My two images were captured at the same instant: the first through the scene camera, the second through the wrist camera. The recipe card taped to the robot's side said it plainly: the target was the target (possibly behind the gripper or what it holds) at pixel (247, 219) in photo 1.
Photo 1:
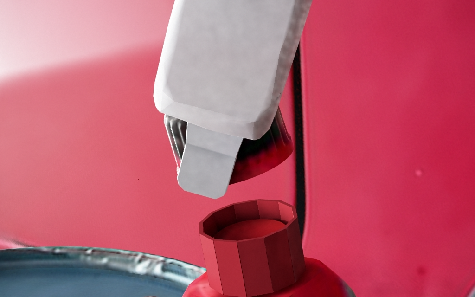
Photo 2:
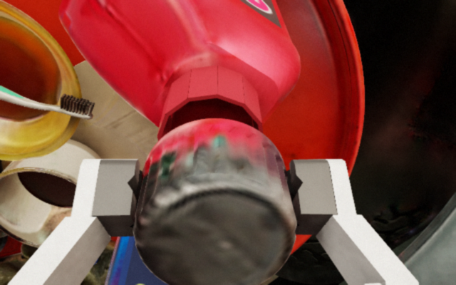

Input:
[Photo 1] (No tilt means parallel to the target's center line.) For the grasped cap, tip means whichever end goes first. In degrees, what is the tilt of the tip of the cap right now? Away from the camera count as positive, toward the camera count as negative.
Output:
-2°

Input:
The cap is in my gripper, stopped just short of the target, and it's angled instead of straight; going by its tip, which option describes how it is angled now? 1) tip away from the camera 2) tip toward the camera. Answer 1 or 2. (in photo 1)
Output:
2

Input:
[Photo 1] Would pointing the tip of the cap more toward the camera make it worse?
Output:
Yes

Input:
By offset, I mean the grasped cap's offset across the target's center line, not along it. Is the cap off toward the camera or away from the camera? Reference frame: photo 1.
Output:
away from the camera

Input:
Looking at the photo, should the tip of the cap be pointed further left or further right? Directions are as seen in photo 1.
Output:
It should be pointed further left.
